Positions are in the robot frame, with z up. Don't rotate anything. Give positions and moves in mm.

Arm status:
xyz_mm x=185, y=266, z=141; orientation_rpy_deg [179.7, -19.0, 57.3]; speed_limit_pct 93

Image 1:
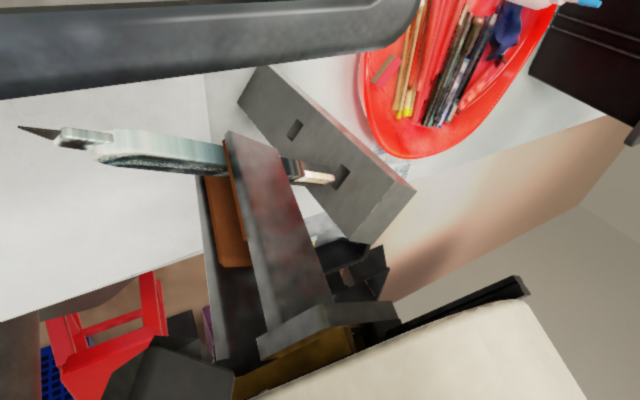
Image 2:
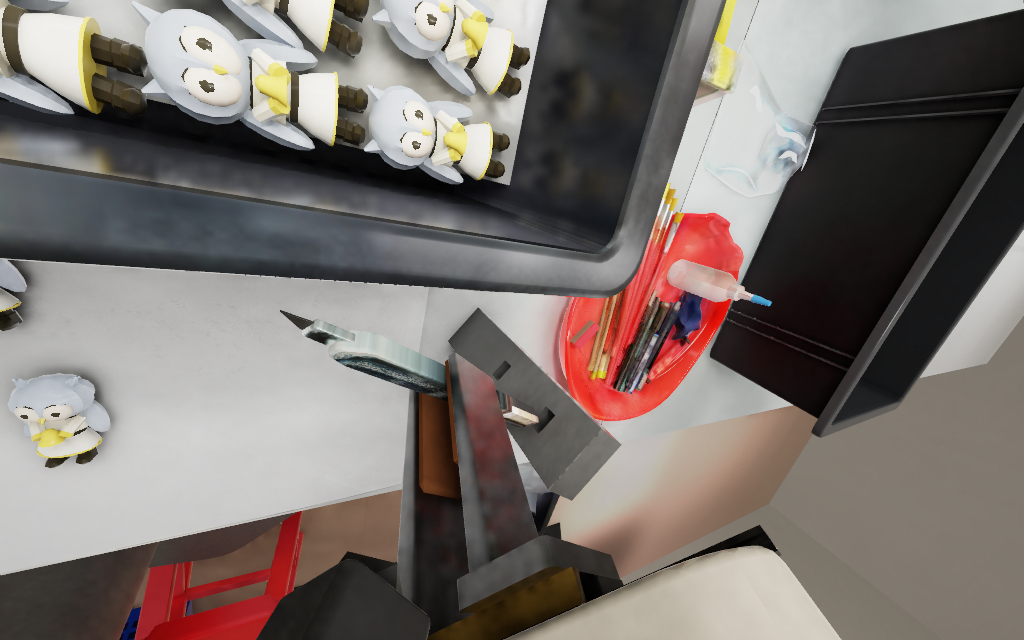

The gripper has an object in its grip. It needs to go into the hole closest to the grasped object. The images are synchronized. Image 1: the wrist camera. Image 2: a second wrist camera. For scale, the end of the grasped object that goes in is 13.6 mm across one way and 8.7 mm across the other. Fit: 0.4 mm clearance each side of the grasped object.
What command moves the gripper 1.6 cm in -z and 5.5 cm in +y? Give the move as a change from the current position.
x=0, y=55, z=-16
